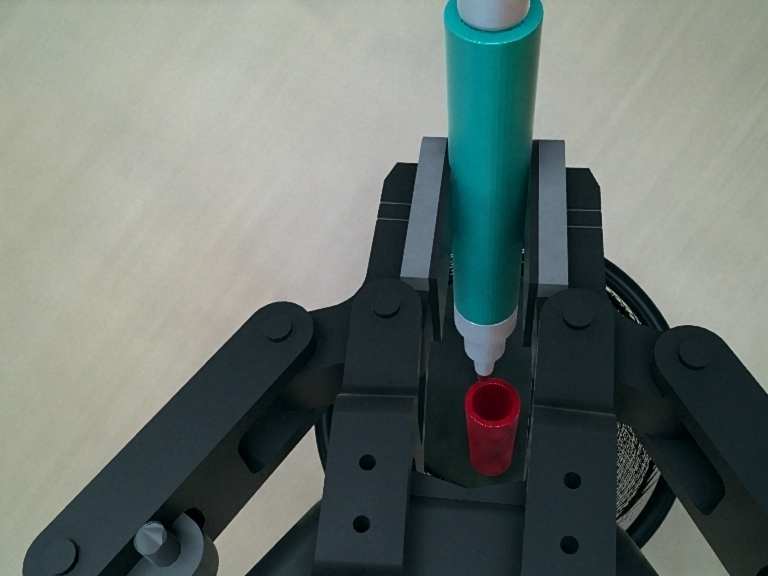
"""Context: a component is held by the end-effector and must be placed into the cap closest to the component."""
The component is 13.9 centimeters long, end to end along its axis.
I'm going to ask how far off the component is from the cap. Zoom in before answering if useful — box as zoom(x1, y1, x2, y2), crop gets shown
zoom(400, 330, 550, 480)
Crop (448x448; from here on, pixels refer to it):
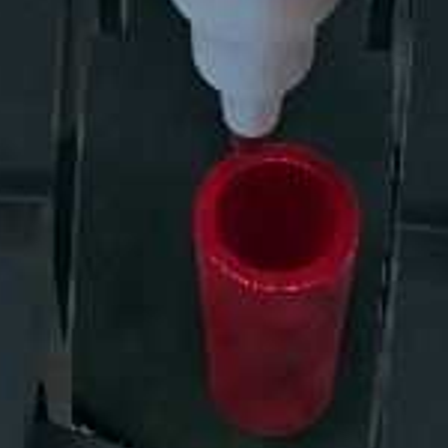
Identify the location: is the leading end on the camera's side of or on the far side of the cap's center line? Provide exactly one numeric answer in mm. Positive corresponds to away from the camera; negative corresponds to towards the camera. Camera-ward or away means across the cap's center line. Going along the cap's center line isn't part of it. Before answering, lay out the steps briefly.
Leading end at [250, 147], cap at [276, 215]
Gap along the axis ≈ 11.1 mm
Pushed straight in, it lands at [249, 198]
Its miss has a component of 15.9 px away from the camera
Scale that way ≈ 8.82 px/mm
Offset = 15.9 / 8.82 = 1.8 mm
Final answer: 1.8
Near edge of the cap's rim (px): [275, 271]
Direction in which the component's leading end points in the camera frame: [0.09, 0.56, 0.83]
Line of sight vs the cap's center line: 26°
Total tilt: 1°
